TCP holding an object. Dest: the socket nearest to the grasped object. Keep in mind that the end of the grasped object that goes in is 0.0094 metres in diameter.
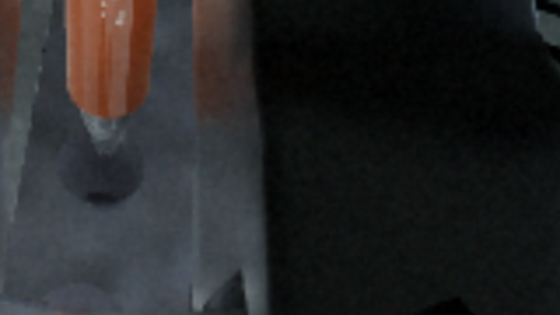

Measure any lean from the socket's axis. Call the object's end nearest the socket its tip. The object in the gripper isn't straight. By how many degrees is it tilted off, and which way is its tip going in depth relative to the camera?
3°, tip away from the camera
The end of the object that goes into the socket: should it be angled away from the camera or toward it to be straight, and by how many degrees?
Toward the camera, 3°
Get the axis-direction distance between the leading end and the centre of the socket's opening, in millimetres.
1.1 mm
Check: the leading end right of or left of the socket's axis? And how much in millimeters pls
Right, 0.7 mm
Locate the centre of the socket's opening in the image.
(100, 165)
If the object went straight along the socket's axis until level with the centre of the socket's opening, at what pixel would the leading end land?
(105, 160)
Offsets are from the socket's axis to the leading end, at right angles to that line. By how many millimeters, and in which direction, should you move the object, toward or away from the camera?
1.1 mm toward the camera
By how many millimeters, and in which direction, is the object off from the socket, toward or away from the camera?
1.1 mm away from the camera
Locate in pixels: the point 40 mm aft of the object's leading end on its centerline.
(110, 15)
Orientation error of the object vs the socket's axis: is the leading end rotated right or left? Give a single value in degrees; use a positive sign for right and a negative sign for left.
0
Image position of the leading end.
(105, 156)
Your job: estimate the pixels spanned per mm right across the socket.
6.2
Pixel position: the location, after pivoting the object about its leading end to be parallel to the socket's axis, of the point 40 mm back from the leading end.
(108, 1)
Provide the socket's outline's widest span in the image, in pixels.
89 px
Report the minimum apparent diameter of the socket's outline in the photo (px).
76 px
